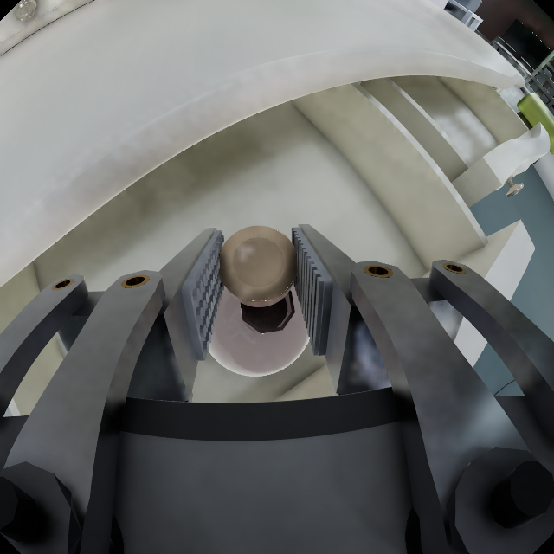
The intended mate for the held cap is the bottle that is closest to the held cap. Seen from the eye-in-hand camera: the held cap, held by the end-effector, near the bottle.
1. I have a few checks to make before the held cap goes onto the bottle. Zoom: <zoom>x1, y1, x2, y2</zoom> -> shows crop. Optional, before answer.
<zoom>170, 160, 380, 370</zoom>
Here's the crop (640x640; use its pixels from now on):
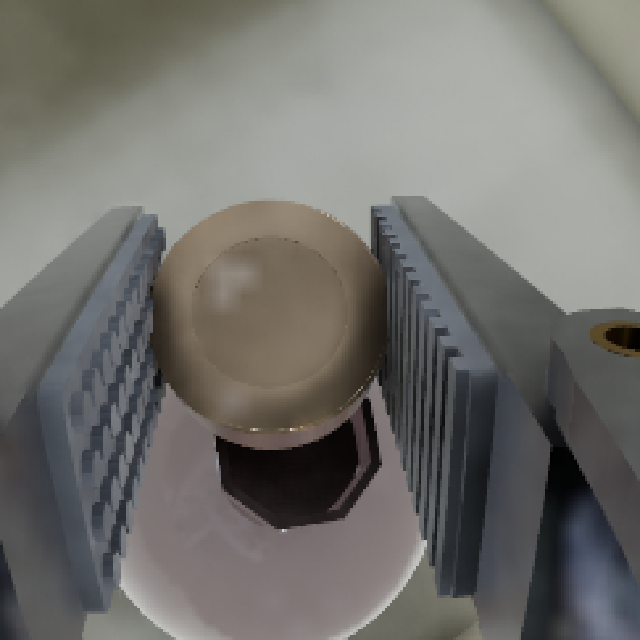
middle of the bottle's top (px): (297, 444)
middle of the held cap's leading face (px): (272, 342)
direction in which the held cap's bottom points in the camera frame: [-0.04, 0.23, 0.97]
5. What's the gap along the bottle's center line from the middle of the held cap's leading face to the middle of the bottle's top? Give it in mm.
Unclear from nearly end-on: roughly 1 to 13 mm. A look from the side would settle it.
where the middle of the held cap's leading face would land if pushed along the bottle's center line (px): (269, 349)
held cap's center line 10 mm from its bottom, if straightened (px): (277, 321)
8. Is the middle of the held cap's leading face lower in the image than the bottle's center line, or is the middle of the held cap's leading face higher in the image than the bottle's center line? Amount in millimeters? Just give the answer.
higher, 13.2 mm
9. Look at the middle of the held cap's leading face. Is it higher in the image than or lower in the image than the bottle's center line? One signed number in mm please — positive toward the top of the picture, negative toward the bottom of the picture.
13.2
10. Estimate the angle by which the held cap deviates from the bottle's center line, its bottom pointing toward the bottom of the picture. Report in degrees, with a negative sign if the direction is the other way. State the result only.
0
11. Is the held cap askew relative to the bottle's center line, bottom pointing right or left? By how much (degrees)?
right, 5°
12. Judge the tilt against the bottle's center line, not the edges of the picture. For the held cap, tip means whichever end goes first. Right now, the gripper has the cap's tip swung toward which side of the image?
Right
